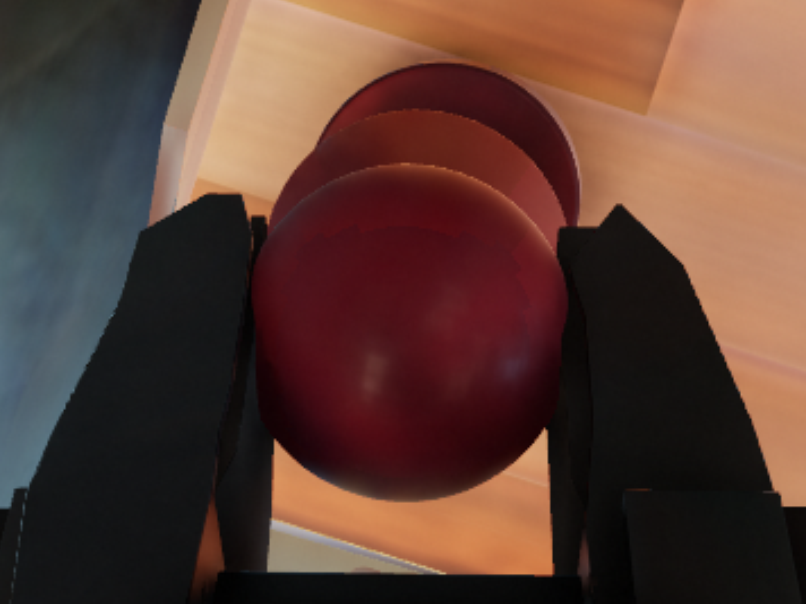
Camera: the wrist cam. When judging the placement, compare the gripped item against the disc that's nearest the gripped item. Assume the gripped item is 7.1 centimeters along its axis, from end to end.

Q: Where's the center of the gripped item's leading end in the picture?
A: (417, 262)

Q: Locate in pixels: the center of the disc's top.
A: (442, 200)

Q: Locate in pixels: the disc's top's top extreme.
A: (442, 61)

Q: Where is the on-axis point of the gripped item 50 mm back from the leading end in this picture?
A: (409, 323)

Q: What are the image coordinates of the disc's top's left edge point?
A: (303, 200)

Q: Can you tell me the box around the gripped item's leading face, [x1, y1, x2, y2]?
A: [265, 110, 569, 413]

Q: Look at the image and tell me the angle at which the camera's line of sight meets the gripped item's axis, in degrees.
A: 7 degrees

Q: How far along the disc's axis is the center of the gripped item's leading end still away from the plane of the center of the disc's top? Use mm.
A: Hard to tell when looking along the axis: probably 21 to 45 mm. A side view would help.

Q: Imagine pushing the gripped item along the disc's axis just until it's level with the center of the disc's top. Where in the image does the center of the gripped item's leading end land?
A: (419, 236)

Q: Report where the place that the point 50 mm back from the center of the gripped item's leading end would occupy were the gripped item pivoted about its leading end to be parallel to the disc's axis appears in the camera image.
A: (412, 333)

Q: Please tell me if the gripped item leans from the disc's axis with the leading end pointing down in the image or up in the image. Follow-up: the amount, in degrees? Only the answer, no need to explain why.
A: down, 1 degree

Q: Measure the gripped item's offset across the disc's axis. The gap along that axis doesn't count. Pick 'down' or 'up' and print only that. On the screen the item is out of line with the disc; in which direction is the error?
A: down

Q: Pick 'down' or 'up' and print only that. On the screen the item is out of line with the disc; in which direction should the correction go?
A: up

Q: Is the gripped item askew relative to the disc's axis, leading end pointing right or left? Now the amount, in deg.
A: 0 degrees
